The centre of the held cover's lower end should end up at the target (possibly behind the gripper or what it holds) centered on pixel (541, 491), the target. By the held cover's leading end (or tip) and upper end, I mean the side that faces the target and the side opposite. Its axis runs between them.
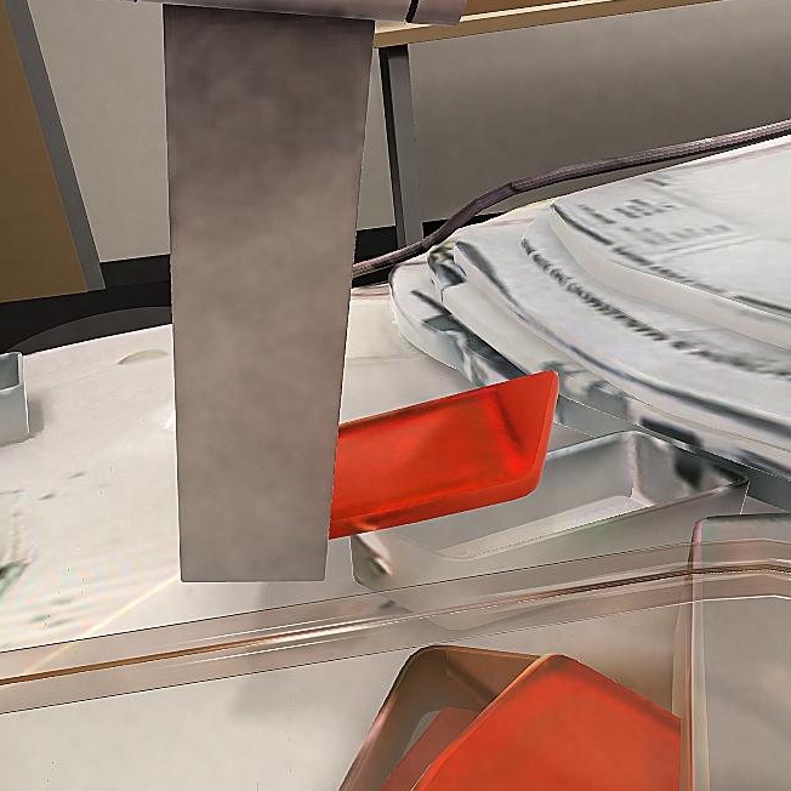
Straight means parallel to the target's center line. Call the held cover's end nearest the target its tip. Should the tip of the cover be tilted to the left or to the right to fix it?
The tip should be tilted to the left.
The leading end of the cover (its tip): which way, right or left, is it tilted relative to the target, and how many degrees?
Right, 6°
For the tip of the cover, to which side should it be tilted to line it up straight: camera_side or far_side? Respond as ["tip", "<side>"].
["tip", "camera_side"]
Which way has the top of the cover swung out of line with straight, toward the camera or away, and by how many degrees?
Toward the camera, 2°
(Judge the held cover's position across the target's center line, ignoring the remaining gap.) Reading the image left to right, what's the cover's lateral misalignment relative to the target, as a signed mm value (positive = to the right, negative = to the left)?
-26.0 mm
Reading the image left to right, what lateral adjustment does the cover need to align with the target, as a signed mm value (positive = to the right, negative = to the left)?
+26.0 mm
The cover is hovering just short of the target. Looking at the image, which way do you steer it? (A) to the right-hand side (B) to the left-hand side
A
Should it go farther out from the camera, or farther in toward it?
Farther out from the camera, 10.1 mm.
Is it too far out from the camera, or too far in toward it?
Too far in toward the camera, 10.1 mm.
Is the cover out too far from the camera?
No
